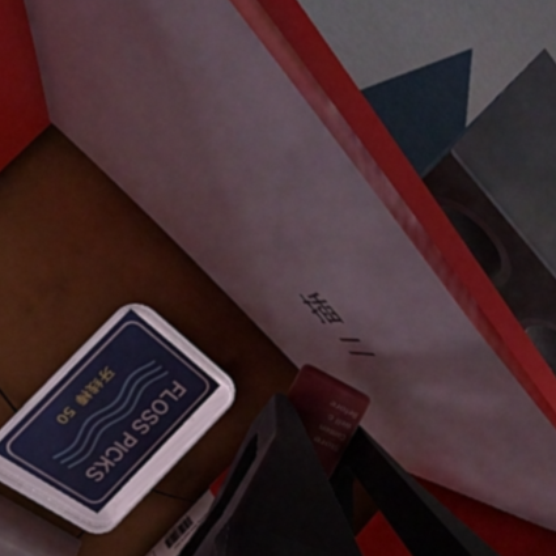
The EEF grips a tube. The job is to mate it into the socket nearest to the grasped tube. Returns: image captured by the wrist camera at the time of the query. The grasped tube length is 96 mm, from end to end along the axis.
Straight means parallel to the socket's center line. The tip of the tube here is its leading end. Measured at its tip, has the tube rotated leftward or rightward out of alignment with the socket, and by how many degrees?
Leftward, 14°
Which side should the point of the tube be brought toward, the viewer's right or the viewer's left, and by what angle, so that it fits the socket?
The viewer's right, 14°
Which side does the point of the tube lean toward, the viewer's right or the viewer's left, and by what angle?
The viewer's left, 14°
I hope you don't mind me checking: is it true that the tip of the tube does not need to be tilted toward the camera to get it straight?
Yes
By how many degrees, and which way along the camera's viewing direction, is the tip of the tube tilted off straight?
5° toward the camera
